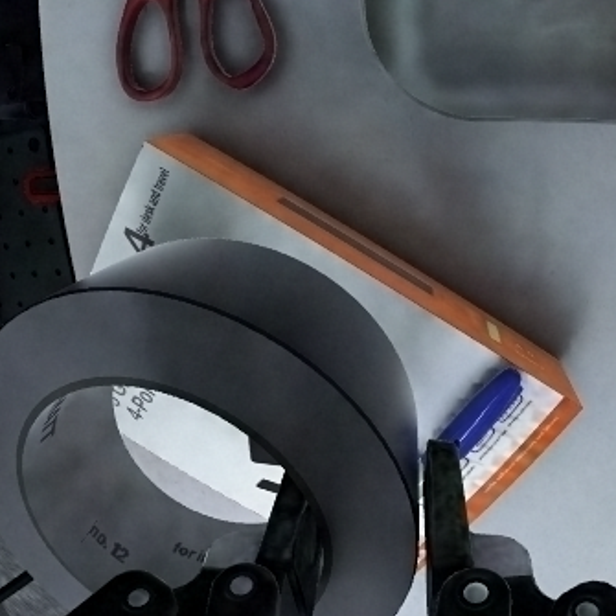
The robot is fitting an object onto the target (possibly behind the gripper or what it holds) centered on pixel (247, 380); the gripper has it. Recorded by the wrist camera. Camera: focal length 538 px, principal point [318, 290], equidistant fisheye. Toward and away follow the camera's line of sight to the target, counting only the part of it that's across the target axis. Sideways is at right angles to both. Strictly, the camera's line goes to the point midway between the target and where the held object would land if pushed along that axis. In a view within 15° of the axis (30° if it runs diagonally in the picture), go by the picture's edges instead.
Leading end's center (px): [223, 427]
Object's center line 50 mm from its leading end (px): [158, 532]
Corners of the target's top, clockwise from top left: [143, 139], [506, 358], [332, 552], [50, 387]
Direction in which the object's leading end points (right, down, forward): [0.15, -0.28, 0.95]
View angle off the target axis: 34°
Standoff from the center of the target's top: 47.4 mm
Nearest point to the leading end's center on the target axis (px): [207, 451]
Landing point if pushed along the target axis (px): [261, 358]
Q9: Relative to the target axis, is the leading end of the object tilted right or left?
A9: Right
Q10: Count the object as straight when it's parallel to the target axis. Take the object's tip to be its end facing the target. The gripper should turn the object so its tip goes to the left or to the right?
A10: So the tip goes to the left.
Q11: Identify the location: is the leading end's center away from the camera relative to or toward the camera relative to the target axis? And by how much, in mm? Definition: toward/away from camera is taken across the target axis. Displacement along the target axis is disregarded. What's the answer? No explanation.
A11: Toward, 12.0 mm
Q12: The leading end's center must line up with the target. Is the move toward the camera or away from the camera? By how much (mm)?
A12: Away, 12.0 mm
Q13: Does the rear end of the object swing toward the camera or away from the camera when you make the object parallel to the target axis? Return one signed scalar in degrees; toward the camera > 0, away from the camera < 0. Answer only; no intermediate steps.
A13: -3
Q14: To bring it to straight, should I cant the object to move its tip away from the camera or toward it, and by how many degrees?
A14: Tip toward the camera, 3°
